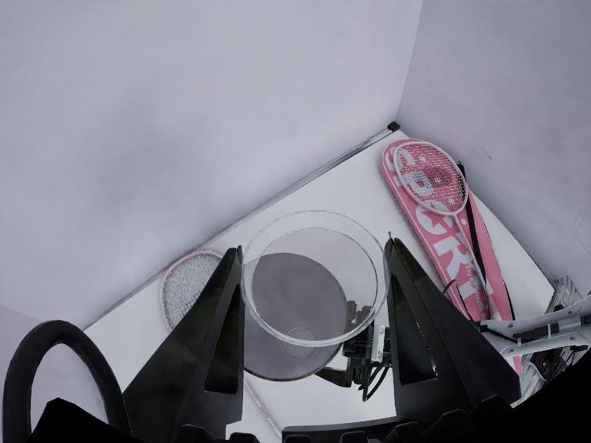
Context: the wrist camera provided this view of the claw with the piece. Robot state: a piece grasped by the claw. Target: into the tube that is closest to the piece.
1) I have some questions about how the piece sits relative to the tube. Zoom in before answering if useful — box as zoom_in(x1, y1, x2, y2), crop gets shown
zoom_in(150, 123, 470, 443)
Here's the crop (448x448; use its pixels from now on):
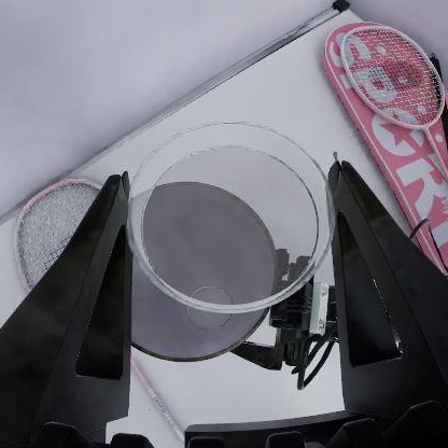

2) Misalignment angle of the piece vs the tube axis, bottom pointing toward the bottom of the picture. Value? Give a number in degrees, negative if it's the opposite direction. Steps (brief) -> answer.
Bottom at [229, 221]
10 mm back along its center line: [230, 209]
If it were straight, that would be at [230, 212]
The difference has a component of 3.3 px toward the top of the picture
At about 3.02 px/mm, that's 3.3 / 3.02 = 1.1 mm
Its rear end leans asin(1.1 / 10) = 6° that way, so its bottom points toward the bottom of the picture
Answer: 6

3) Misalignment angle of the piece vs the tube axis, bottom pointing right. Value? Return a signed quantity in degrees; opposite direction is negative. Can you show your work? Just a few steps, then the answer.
Bottom at [229, 221]
10 mm back along its center line: [230, 209]
If it were straight, that would be at [230, 212]
The difference has a component of 0.6 px left
At about 3.18 px/mm, that's 0.6 / 3.18 = 0.2 mm
Its rear end leans asin(0.2 / 10) = 1° that way, so its bottom points right
Answer: 1

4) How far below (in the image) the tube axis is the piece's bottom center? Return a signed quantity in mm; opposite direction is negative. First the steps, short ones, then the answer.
Bottom at [229, 221], tube at [183, 268]
Gap along the axis ≈ 4.7 mm
Pushed straight in, it lands at [229, 225]
Its miss has a component of 43.1 px toward the top of the picture
Scale that way ≈ 2.8 px/mm
Offset = 43.1 / 2.8 = 15.4 mm
Answer: -15.4

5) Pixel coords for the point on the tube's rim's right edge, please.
[274, 266]

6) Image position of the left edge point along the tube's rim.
[95, 265]

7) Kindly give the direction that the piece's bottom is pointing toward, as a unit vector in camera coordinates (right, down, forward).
[0.06, 0.58, 0.81]
